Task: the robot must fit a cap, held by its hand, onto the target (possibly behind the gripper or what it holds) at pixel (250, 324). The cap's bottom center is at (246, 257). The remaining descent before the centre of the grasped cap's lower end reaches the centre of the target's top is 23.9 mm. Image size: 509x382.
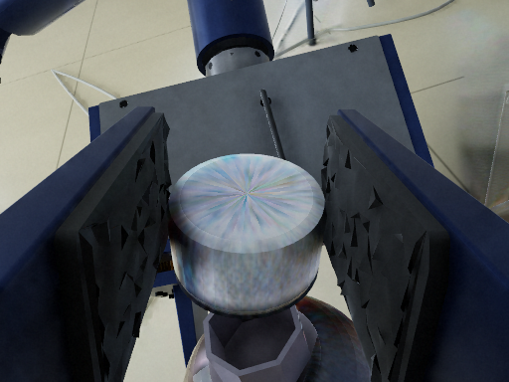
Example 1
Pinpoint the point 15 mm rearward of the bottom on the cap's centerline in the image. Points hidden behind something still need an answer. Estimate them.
(246, 206)
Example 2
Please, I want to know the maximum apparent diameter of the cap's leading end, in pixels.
145 px
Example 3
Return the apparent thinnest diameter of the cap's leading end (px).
108 px
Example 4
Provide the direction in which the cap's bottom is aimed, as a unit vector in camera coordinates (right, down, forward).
[0.00, 0.78, 0.62]
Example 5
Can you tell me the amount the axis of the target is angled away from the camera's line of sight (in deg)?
33°
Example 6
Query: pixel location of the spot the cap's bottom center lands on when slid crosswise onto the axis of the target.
(224, 268)
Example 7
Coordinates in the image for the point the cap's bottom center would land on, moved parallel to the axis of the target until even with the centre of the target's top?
(268, 314)
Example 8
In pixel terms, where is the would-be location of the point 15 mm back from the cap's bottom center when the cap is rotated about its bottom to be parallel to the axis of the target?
(228, 211)
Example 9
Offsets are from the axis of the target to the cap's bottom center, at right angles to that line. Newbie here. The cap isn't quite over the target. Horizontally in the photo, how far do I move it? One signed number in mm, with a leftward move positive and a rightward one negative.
+5.3 mm
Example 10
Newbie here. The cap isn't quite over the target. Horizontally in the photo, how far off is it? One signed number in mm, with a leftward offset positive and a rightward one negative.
-5.3 mm
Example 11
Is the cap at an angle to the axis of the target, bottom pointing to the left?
yes
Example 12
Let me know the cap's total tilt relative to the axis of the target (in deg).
14°
